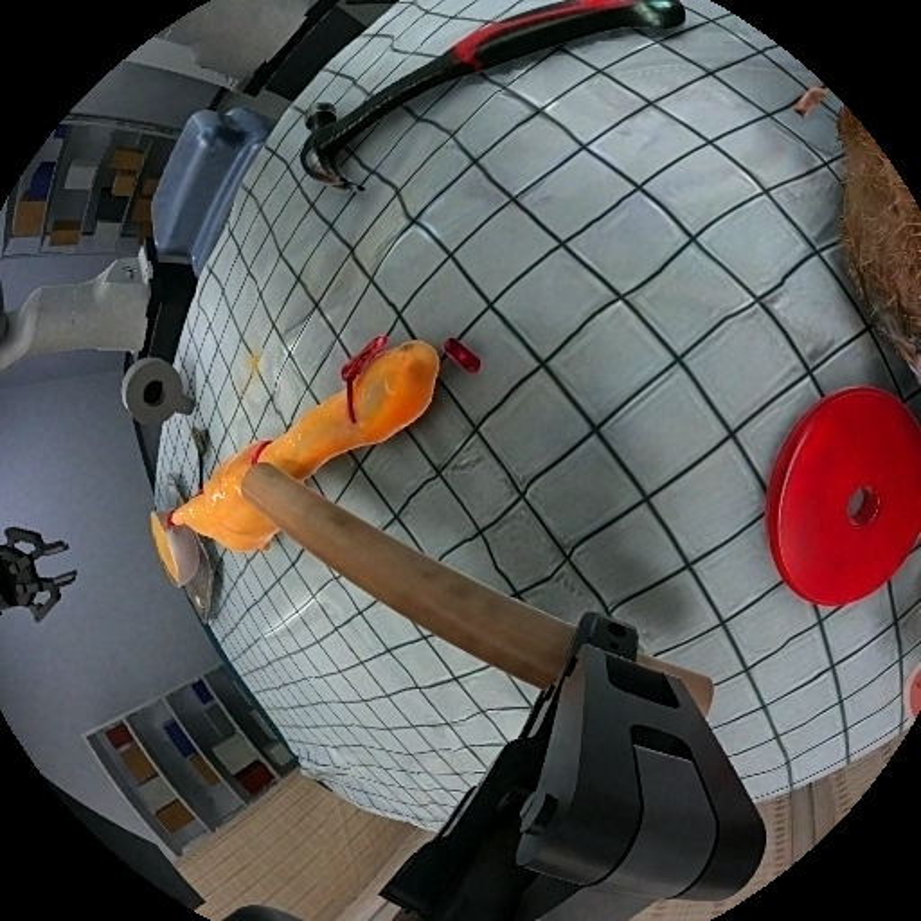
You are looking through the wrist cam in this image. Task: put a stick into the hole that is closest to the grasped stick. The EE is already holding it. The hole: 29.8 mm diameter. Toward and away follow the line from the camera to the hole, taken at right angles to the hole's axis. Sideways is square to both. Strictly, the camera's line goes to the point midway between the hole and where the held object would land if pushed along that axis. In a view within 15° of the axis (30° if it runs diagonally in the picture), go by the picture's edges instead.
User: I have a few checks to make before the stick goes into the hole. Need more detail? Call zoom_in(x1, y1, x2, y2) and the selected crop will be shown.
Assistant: zoom_in(80, 320, 410, 650)
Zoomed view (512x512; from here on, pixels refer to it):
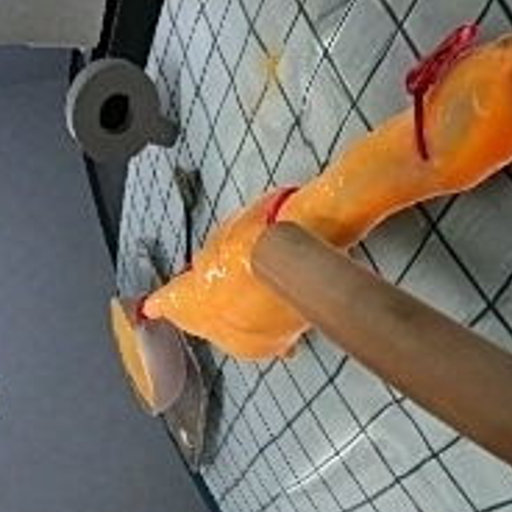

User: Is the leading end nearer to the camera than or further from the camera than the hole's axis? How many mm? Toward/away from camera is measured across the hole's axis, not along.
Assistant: Unclear from this view: somewhere between 9.0 mm nearer and 1.0 mm further. A closer look or another angle would help.

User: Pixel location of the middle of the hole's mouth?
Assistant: [117, 114]

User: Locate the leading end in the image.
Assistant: [278, 253]

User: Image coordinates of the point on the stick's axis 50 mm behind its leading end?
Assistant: [360, 312]

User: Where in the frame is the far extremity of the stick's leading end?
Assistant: [299, 269]

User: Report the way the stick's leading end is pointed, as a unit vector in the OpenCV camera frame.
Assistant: [-0.86, -0.34, 0.39]

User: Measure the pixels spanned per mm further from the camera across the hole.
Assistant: 1.2

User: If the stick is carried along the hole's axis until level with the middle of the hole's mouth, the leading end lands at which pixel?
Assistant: [115, 113]

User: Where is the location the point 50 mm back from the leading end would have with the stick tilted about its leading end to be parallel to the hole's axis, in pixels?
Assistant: [359, 312]
